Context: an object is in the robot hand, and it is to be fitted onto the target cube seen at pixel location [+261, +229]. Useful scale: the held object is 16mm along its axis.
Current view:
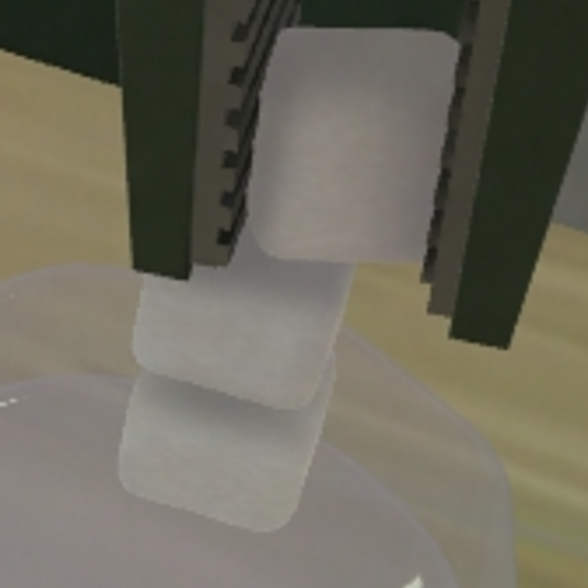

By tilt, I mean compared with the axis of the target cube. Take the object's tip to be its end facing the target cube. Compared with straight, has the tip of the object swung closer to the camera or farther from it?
closer
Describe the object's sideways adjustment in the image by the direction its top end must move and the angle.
Right, 4.4°
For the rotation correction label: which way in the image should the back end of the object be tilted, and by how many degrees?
Right, 4.4°
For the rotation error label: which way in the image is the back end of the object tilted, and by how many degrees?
Left, 4.4°
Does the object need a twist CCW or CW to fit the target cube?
It needs an 18.7° twist CW.
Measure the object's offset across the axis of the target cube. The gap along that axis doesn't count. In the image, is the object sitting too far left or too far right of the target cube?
Right
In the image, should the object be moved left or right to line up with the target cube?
Left
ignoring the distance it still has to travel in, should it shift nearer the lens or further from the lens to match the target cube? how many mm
further from the lens, 0.7 mm
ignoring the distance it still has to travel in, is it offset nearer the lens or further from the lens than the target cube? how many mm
nearer the lens, 0.7 mm
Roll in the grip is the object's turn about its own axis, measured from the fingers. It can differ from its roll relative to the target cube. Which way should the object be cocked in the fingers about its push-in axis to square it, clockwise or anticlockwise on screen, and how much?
clockwise, 19.2°
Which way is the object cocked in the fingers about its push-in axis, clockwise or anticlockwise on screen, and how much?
anticlockwise, 19.2°
